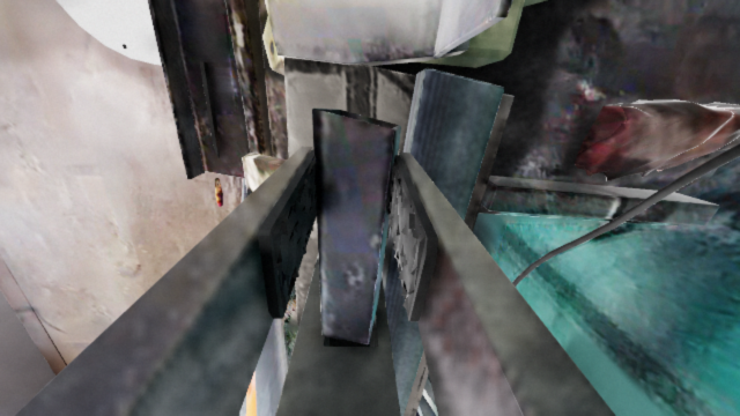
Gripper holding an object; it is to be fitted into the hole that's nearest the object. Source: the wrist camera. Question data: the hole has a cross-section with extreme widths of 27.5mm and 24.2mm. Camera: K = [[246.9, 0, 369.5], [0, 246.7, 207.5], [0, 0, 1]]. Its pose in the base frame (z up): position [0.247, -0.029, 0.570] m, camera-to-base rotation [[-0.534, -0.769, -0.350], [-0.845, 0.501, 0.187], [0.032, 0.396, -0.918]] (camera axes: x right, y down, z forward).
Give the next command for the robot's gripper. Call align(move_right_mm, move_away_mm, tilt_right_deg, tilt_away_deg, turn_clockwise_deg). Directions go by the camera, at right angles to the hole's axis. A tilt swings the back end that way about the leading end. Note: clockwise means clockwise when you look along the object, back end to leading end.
align(-0.1, -0.1, 0, -1, -13)
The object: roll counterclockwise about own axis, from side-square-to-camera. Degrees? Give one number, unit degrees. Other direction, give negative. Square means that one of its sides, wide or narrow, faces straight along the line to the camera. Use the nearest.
-12
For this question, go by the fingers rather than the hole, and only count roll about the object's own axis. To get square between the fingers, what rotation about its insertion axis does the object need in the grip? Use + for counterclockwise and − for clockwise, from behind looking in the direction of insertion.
13°
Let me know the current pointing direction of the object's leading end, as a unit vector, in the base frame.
[-0.81, 0.59, 0.02]
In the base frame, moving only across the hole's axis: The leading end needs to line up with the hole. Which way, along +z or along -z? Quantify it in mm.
0.1 mm +z
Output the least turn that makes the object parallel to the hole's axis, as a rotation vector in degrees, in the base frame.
[-1, -1, 0]
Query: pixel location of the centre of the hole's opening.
[351, 321]
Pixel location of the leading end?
[352, 318]
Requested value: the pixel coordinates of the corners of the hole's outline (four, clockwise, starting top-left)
[329, 299], [374, 300], [378, 347], [323, 346]
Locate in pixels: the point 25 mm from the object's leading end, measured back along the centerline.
[354, 275]
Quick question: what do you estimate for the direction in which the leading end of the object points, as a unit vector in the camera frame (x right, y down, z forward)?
[-0.07, 0.93, 0.37]
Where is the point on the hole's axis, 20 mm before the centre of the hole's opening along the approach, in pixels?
[353, 288]
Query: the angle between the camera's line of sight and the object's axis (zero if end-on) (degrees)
44
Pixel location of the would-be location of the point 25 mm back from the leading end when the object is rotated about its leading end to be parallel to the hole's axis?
[354, 276]
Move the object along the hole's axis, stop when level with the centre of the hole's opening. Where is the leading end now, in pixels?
[352, 320]
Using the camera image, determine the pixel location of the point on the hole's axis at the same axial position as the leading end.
[352, 318]
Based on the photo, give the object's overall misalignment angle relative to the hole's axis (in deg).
1
